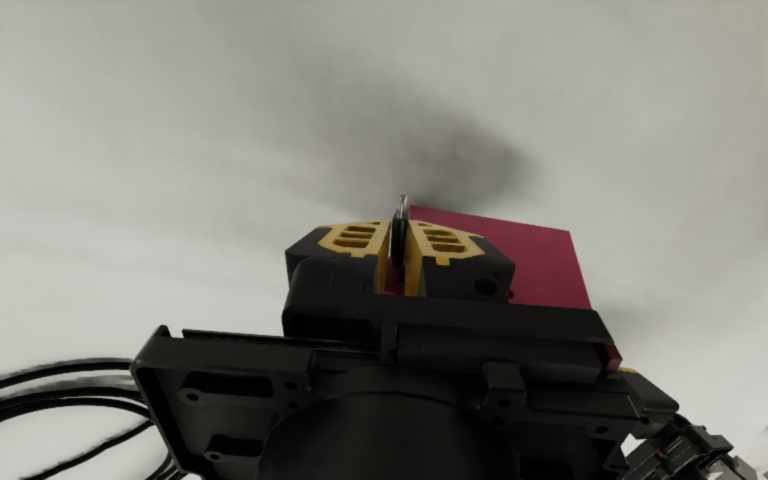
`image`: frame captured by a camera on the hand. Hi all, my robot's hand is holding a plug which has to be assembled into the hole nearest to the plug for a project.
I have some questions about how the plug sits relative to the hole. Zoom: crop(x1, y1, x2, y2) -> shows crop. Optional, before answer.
crop(350, 180, 470, 300)
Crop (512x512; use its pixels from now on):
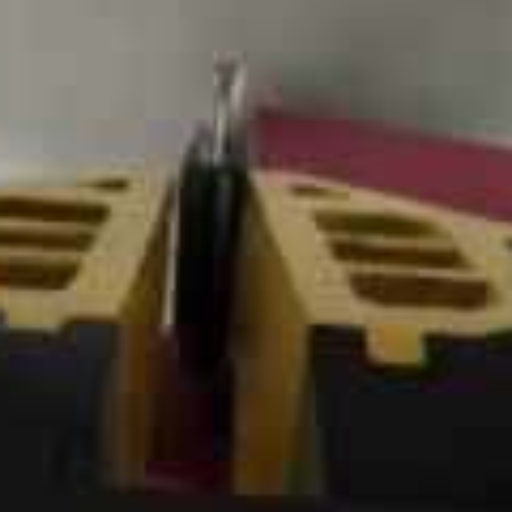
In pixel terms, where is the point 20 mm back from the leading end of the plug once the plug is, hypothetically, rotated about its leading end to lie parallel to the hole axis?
[215, 204]
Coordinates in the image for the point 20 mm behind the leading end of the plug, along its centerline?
[214, 206]
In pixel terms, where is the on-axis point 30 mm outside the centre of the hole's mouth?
[256, 151]
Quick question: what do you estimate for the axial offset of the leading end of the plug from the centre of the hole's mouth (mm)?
1.6
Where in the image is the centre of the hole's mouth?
[230, 399]
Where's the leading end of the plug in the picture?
[200, 364]
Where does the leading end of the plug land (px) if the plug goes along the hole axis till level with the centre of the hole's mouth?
[199, 376]
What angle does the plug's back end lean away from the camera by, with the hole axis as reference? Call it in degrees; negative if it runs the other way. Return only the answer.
-1
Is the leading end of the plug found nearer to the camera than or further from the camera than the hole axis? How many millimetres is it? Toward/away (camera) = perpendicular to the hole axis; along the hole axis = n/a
3.5 mm further
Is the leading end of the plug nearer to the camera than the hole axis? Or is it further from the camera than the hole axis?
Further
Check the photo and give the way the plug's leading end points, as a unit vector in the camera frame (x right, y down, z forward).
[-0.05, 0.82, 0.57]
